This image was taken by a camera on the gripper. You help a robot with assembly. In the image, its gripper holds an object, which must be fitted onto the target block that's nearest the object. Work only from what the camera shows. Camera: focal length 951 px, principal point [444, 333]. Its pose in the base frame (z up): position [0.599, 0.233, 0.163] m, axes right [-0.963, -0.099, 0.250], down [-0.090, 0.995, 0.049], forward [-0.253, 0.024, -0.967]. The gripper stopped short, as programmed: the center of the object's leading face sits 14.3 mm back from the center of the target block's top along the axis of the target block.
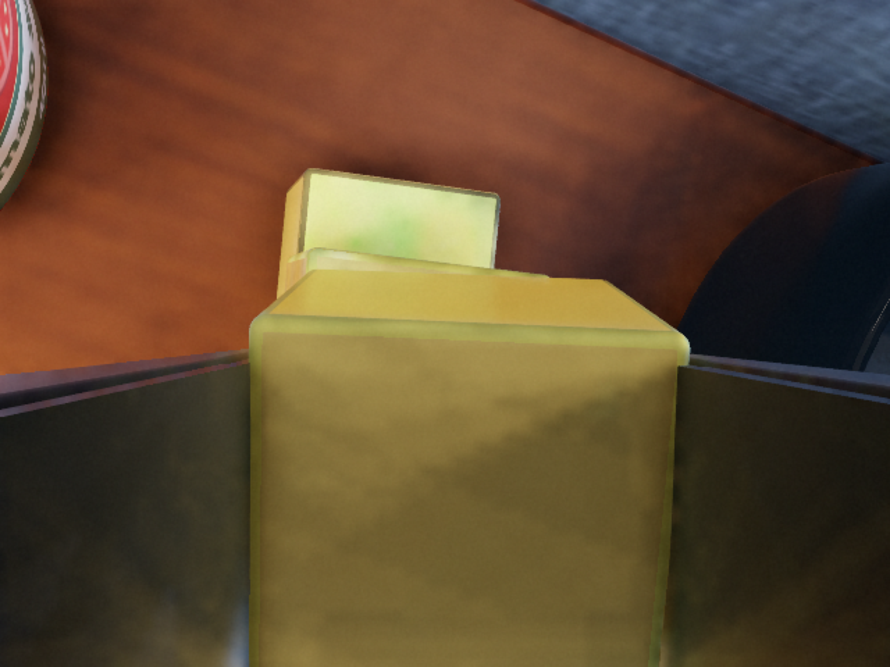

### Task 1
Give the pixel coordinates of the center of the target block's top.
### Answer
[423, 396]

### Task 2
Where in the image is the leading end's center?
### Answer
[454, 417]

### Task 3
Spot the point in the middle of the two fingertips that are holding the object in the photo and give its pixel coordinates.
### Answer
[441, 393]

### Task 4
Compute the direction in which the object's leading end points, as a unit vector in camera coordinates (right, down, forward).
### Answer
[-0.01, -0.18, 0.98]

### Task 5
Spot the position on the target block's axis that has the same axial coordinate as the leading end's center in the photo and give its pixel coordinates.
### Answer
[456, 412]

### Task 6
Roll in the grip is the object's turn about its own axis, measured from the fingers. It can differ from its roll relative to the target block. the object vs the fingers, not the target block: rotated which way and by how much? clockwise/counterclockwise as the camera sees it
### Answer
clockwise, 2°

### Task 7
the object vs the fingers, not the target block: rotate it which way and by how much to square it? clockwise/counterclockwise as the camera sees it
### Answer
counterclockwise, 2°

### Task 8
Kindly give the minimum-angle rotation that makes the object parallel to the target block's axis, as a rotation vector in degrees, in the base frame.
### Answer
[9, -13, 0]

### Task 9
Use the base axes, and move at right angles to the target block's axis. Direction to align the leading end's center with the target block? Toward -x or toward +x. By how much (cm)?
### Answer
0.0 cm

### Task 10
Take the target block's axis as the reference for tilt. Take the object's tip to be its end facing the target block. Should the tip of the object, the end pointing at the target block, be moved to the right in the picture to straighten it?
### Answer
No

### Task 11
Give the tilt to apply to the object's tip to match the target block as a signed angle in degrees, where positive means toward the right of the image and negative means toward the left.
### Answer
-14°

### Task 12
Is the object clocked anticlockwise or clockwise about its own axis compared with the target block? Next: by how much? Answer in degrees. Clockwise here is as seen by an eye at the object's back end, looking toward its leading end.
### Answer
4° anticlockwise

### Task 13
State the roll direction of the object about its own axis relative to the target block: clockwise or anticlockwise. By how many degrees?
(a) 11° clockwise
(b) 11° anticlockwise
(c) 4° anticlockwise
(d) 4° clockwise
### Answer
c

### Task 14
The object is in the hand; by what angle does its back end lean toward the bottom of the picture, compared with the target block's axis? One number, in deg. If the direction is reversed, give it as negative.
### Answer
8

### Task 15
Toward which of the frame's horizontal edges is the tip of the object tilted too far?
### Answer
Toward the top edge

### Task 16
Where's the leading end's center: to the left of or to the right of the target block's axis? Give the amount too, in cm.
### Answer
0.0 cm

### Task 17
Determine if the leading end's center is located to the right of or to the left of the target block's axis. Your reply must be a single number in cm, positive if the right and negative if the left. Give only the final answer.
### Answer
0.0

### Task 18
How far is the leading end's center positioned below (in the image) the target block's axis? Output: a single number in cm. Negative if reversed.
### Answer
0.0

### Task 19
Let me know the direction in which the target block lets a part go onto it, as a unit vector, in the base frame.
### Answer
[0.00, 0.00, -1.00]

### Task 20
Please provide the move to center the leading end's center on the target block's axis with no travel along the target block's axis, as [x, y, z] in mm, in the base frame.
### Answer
[-0.2, -0.4, 0.0]
